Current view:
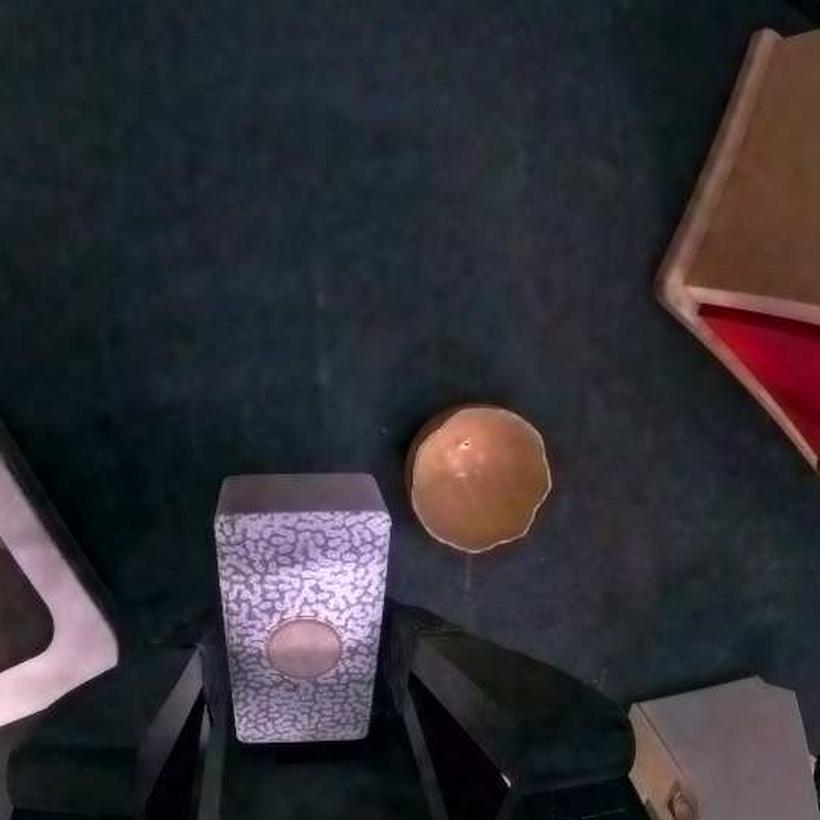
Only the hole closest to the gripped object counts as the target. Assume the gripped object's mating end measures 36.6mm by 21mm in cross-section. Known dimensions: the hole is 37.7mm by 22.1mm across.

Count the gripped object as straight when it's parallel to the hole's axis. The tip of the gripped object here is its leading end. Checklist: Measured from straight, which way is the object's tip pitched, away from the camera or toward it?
The tip is pitched 6° away from the camera.
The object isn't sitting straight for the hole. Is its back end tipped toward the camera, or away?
Toward
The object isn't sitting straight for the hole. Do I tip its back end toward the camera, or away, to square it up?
Away
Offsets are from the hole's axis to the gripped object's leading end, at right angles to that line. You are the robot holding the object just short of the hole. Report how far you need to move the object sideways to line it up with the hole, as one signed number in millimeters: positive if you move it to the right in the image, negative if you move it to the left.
+10.2 mm
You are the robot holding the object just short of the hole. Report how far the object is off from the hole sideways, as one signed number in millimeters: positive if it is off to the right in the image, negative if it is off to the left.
-10.2 mm
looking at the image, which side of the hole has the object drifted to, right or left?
left
